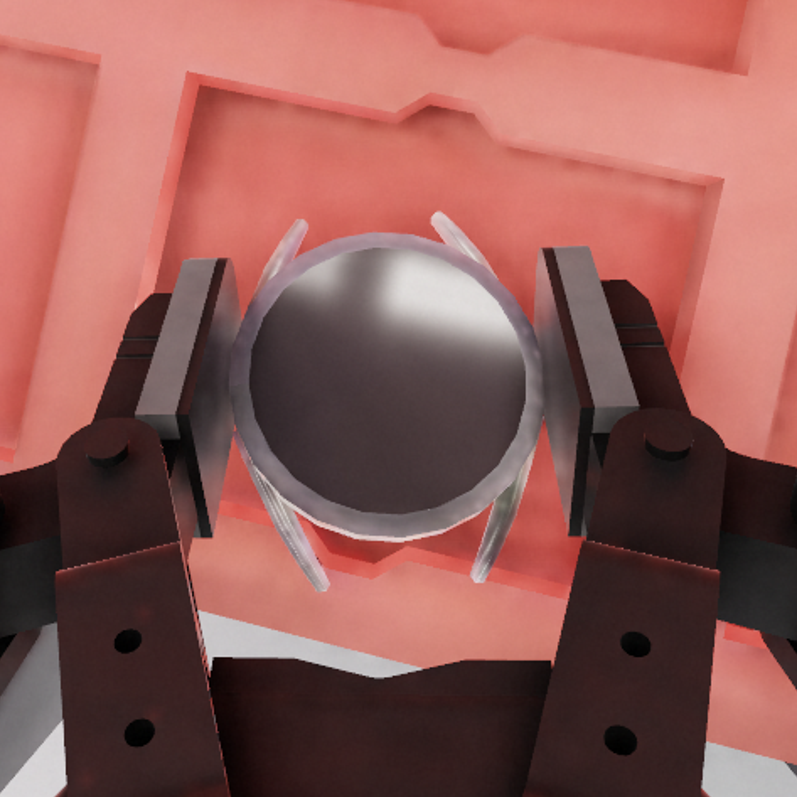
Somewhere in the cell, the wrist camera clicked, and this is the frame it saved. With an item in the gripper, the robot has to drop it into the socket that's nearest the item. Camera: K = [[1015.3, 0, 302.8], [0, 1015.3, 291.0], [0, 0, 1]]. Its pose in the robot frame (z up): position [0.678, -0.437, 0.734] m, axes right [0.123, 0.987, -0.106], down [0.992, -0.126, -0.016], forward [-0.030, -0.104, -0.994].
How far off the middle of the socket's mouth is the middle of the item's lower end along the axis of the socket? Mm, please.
Hard to tell when looking along the axis: about 3 to 21 mm. A look from the side would settle it.
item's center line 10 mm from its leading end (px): [387, 375]
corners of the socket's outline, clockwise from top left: [191, 43], [733, 150], [623, 640], [89, 506]
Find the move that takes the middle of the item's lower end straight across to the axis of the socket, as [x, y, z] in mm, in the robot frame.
[-8.3, 3.8, 0.0]
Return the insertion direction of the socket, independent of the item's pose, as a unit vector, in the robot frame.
[0.00, 0.00, -1.00]
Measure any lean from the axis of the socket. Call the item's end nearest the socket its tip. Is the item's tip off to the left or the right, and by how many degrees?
The left, 5°
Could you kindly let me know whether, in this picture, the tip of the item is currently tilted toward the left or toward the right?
The tip is tilted toward the left.
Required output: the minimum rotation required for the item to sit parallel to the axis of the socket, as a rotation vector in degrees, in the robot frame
[8, 19, 0]
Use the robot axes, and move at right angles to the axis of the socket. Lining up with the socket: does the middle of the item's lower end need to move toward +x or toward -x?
-x
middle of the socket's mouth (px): [401, 335]
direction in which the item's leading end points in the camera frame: [0.01, 0.36, 0.93]
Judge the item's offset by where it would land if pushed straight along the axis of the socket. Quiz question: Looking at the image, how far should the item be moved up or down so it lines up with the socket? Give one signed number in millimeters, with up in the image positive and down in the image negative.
+9 mm
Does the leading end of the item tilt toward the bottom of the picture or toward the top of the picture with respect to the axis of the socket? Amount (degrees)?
down, 20 degrees
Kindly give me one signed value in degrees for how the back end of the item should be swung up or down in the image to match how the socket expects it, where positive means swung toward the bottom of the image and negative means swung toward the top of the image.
+20°
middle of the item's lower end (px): [382, 393]
